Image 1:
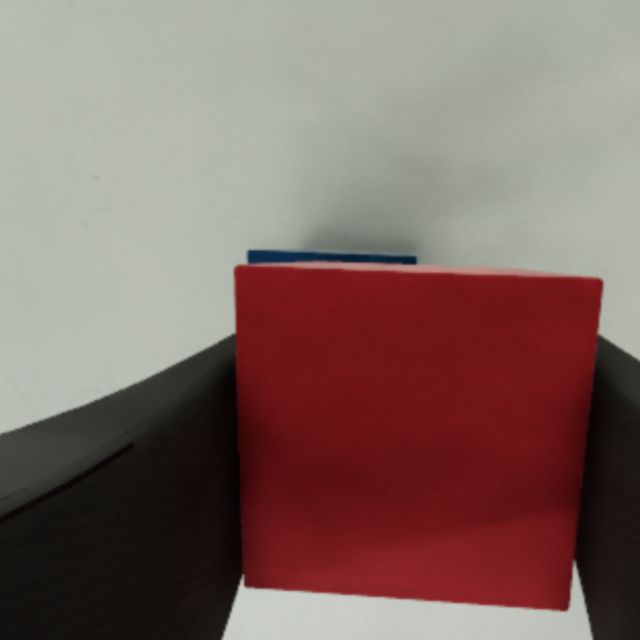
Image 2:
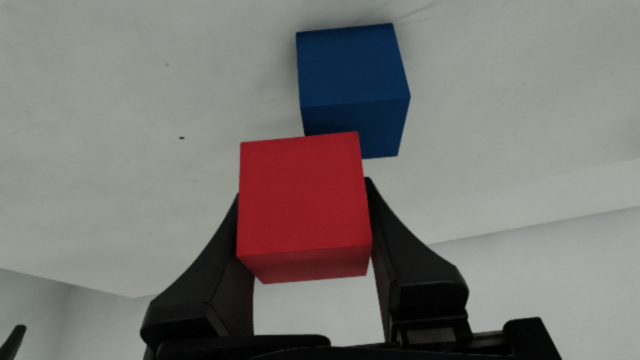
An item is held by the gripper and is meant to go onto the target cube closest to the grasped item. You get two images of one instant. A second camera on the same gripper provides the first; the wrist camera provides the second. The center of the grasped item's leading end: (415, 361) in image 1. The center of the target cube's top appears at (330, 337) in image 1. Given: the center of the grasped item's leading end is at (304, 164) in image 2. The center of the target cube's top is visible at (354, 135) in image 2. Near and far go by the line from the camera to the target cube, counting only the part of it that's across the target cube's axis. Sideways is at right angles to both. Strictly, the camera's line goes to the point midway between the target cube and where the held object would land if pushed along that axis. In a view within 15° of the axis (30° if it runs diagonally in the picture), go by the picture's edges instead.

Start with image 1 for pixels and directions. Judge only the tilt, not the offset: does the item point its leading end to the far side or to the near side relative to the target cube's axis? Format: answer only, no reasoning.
Far side

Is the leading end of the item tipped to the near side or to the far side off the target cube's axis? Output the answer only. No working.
Far side
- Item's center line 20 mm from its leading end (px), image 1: (413, 384)
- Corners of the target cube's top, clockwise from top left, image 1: (244, 248), (418, 255), (410, 421), (250, 411)
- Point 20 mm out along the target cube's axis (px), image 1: (312, 354)
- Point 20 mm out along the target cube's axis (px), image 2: (359, 169)
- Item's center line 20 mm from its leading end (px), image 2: (306, 202)
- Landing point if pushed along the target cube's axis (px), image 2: (302, 137)
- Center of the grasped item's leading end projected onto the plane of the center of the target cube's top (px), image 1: (416, 347)

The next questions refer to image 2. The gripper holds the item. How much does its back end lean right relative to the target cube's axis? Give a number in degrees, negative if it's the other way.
0
